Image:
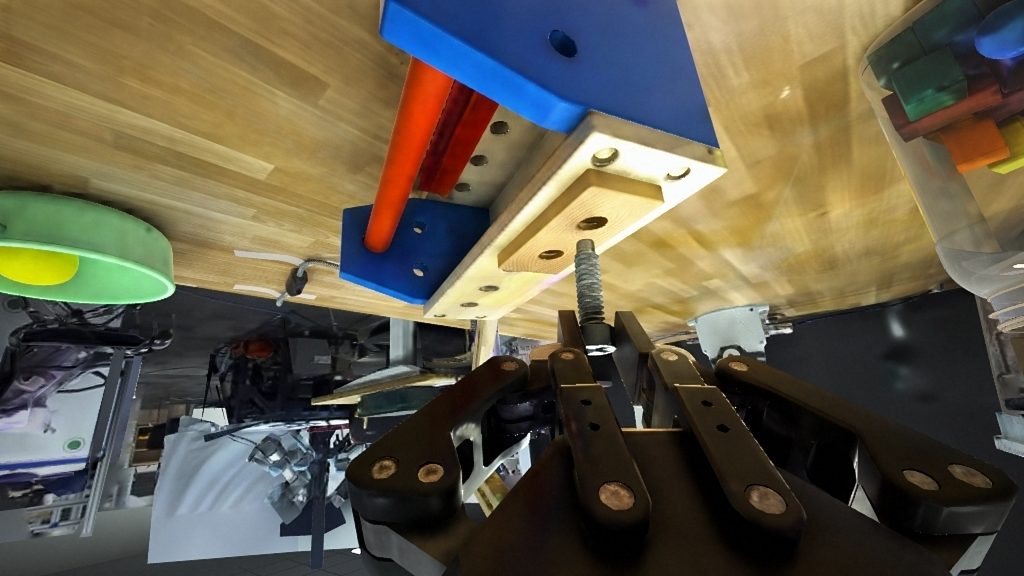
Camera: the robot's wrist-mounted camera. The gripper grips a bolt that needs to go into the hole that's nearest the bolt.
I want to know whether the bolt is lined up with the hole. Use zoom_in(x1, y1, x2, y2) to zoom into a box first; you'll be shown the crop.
zoom_in(510, 170, 670, 330)
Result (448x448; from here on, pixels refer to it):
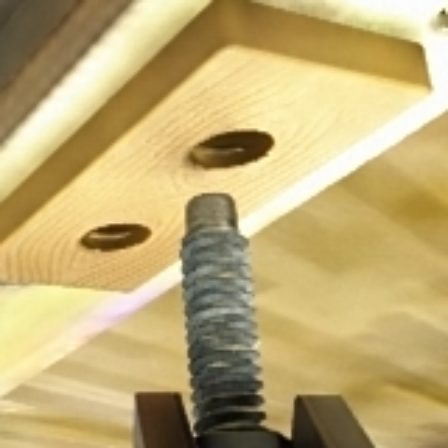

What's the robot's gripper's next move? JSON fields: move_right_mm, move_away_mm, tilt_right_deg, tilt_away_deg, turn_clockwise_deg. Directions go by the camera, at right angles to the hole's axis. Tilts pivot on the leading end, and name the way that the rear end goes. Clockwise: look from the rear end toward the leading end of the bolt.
{"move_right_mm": 4.9, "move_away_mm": -5.3, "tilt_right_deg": 3, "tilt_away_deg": 3, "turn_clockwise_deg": 0}

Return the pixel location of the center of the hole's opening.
(232, 150)

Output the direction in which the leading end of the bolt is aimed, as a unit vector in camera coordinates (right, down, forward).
[-0.02, -0.93, 0.36]

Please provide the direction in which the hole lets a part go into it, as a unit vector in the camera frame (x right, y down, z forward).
[-0.09, -0.94, 0.32]

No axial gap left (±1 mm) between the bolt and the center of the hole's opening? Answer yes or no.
no

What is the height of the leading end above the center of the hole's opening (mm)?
5.9 mm

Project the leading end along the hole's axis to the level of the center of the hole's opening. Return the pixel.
(204, 170)
